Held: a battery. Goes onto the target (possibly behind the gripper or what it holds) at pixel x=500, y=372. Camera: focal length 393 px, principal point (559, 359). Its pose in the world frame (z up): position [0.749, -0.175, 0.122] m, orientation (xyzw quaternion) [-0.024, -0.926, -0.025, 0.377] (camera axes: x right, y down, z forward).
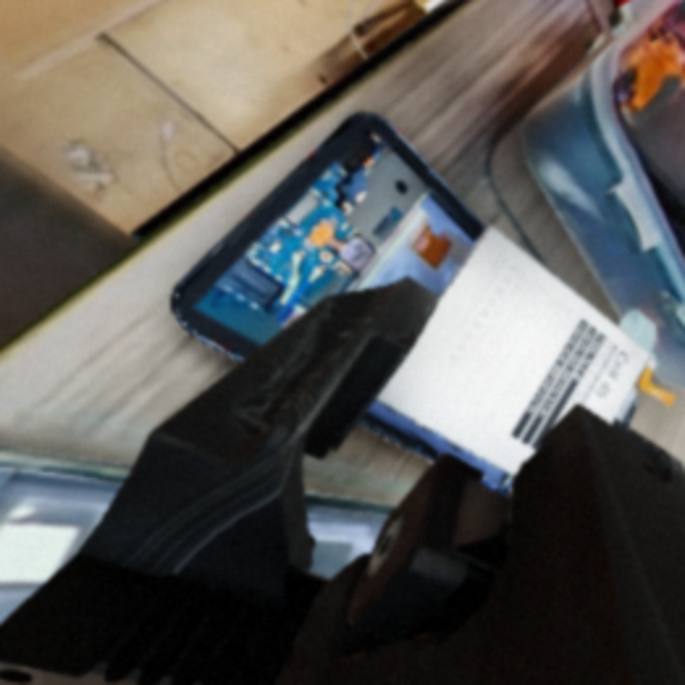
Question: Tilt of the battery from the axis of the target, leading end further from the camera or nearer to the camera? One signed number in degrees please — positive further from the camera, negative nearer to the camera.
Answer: 21

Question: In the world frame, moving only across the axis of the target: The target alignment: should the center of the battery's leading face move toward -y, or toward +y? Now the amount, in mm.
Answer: 0 mm

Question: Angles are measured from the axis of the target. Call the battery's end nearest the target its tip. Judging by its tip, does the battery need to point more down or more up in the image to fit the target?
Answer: down

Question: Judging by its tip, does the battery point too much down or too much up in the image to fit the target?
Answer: up

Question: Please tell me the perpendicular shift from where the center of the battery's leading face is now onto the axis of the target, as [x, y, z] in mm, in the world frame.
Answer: [-0.6, 0.3, 0.0]

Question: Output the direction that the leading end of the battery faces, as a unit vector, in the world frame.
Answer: [-0.37, 0.01, -0.93]

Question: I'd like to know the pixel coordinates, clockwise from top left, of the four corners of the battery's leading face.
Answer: (490, 221), (654, 358), (567, 508), (365, 392)

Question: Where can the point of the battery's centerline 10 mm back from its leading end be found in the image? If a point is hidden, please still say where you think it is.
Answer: (541, 376)

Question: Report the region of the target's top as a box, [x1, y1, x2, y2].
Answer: [142, 95, 640, 542]

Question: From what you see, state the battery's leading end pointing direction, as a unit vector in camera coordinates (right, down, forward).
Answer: [-0.39, -0.04, 0.92]

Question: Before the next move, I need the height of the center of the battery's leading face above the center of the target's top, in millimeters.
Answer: 17 mm

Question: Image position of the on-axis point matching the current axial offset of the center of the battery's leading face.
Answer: (531, 375)

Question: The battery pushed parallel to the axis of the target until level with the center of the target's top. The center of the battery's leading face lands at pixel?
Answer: (499, 371)
